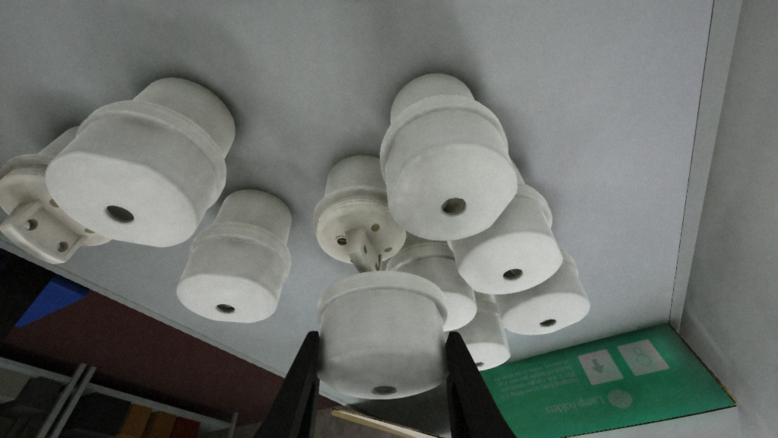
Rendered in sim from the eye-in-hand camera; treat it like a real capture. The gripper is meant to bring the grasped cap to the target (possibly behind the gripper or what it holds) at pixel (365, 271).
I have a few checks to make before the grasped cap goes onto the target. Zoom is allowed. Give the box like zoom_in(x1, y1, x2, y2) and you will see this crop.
zoom_in(290, 238, 490, 438)
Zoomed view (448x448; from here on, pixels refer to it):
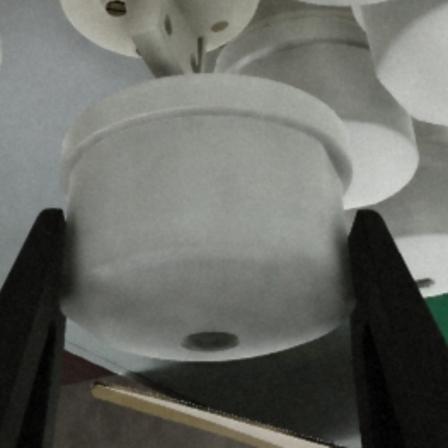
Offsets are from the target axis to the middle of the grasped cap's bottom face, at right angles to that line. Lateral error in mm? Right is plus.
7 mm
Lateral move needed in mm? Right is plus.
-7 mm
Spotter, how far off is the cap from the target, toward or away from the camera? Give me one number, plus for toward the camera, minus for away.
+1 mm
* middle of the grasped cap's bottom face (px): (206,154)
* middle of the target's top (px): (167,73)
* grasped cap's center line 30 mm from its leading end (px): (210,333)
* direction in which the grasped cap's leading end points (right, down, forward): [-0.03, -0.72, 0.69]
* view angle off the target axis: 54°
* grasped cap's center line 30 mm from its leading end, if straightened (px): (209,333)
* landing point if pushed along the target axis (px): (205,70)
